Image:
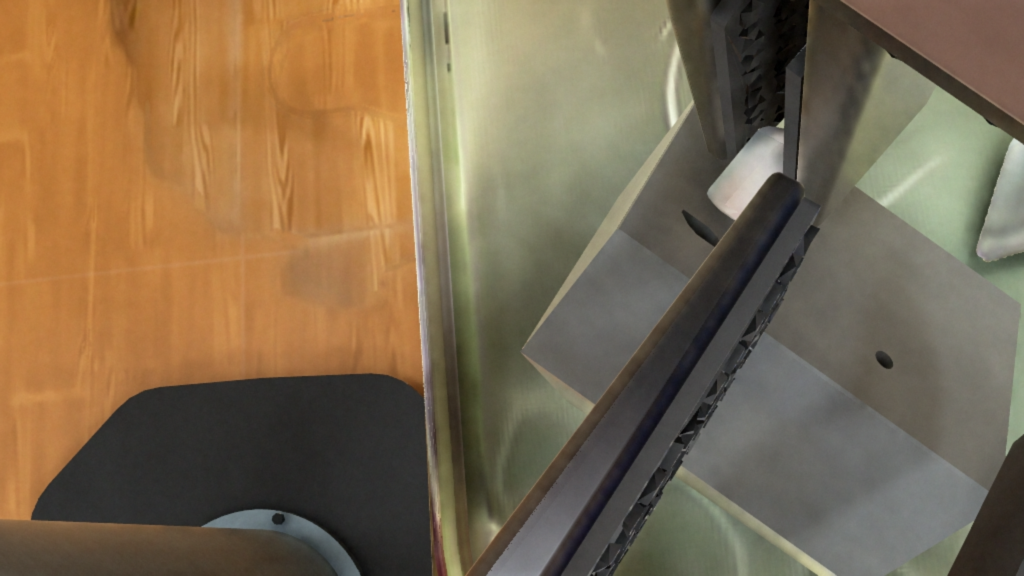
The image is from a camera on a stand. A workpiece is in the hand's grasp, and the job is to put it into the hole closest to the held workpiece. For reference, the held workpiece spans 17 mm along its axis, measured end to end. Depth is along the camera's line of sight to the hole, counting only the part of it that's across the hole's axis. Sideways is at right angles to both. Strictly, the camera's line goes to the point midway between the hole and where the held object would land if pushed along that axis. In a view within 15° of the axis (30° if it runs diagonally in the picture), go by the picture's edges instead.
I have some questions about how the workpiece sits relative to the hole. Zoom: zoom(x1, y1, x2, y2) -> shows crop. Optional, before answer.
zoom(630, 140, 820, 330)
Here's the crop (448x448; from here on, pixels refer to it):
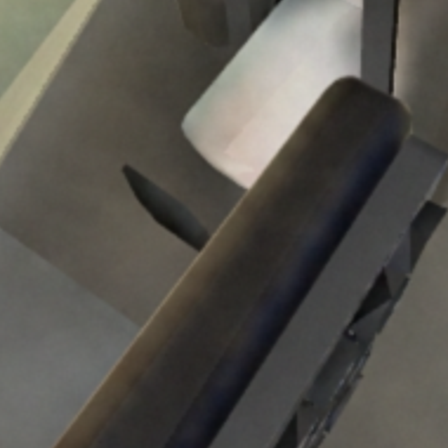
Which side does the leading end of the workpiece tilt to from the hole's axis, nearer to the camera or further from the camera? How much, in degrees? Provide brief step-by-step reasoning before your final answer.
If it were straight, the workpiece would be seen about 56° from end-on
It's seen about 56° from end-on
Its rear end leans 56 - 56 = 0°
Answer: 0°
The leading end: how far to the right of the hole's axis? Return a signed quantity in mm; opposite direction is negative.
0.3
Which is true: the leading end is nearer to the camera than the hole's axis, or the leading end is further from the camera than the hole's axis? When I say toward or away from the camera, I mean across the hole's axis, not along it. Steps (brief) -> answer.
Leading end at (218, 167), hole at (171, 214)
Gap along the axis ≈ 3.7 mm
Pushed straight in, it lands at (185, 204)
Its miss has a component of 16.3 px further from the camera
Scale that way ≈ 9.34 px/mm
Offset = 16.3 / 9.34 = 1.7 mm
Answer: further
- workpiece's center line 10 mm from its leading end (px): (310, 57)
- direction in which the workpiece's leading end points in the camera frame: [-0.41, 0.60, 0.69]
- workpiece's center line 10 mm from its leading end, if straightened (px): (312, 59)
